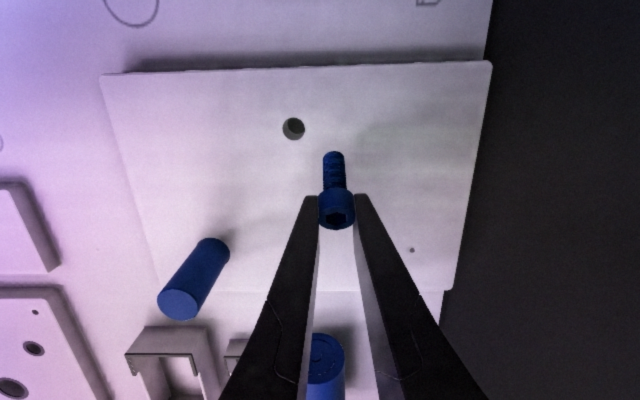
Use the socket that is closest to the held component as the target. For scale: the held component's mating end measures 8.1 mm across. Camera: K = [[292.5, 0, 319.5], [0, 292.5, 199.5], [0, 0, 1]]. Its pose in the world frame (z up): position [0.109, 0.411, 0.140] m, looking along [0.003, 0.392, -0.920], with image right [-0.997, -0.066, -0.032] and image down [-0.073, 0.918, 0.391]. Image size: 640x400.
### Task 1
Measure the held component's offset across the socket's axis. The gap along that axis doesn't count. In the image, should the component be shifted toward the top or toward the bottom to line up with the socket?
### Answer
Toward the top

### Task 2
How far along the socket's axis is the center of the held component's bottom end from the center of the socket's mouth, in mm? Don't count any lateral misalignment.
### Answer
Can't tell exactly from nearly end-on: probably 7 to 20 mm. A look from the side would help.

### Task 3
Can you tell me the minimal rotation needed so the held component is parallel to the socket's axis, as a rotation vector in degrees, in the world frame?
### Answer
[27, 4, 0]
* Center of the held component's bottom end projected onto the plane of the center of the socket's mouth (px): [333, 150]

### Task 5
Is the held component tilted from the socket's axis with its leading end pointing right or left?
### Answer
Left

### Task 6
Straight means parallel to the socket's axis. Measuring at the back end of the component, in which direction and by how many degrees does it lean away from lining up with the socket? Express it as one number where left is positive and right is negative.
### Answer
-2°
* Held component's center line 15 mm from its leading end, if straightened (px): [333, 170]

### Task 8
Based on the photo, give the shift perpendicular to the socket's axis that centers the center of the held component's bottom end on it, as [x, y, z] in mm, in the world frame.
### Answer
[16.6, -7.6, 0.0]
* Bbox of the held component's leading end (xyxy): [322, 149, 344, 166]

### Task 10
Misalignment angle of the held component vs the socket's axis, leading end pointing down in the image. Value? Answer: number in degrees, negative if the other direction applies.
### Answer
-27
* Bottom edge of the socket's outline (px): [294, 140]

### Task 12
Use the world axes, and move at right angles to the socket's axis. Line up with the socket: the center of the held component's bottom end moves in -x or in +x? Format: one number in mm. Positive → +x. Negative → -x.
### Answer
17
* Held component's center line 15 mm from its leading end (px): [335, 187]
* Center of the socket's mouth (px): [293, 129]
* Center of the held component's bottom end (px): [333, 158]
